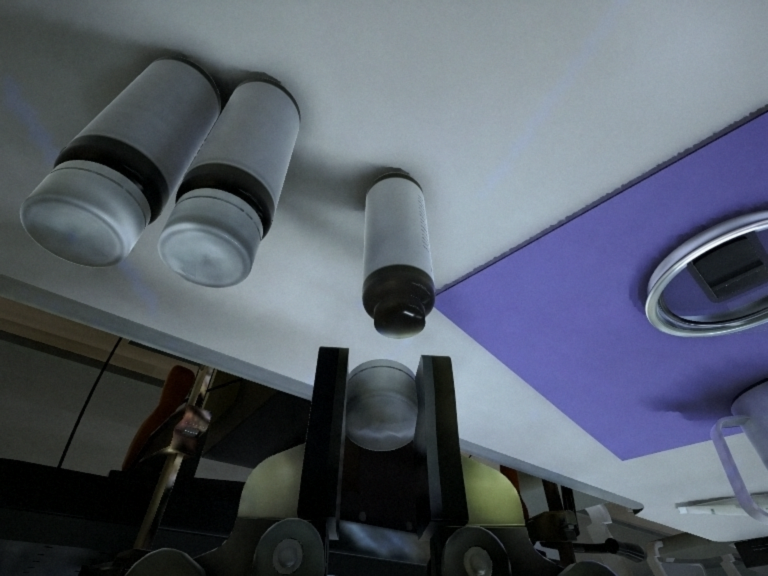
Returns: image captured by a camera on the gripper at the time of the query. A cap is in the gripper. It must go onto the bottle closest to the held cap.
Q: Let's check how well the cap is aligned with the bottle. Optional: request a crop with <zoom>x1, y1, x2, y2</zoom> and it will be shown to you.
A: <zoom>260, 290, 440, 470</zoom>
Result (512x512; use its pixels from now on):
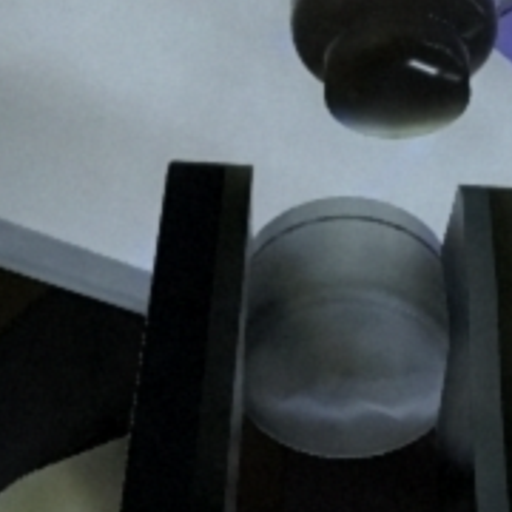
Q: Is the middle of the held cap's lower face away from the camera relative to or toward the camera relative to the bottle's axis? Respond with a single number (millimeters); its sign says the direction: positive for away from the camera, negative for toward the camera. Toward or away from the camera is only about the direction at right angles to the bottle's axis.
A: +4.8
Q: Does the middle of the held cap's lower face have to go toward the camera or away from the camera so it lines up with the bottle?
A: toward
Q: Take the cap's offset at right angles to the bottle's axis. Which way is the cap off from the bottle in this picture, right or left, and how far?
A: Left, 5.8 mm
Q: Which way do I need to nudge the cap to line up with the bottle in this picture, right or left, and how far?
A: Right, 5.8 mm
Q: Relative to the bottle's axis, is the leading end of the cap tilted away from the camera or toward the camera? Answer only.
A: away
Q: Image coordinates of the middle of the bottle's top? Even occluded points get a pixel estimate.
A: [397, 96]
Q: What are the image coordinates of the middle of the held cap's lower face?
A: [345, 280]
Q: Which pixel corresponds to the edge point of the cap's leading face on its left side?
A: [239, 282]
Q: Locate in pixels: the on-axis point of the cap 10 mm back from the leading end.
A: [346, 352]
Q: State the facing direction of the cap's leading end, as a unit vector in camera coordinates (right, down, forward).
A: [-0.01, -0.45, 0.89]
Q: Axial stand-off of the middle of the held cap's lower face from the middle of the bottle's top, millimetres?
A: 19.4 mm
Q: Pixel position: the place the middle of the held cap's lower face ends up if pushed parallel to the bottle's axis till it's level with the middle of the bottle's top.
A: [345, 123]
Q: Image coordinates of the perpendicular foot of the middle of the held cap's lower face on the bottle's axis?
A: [403, 254]
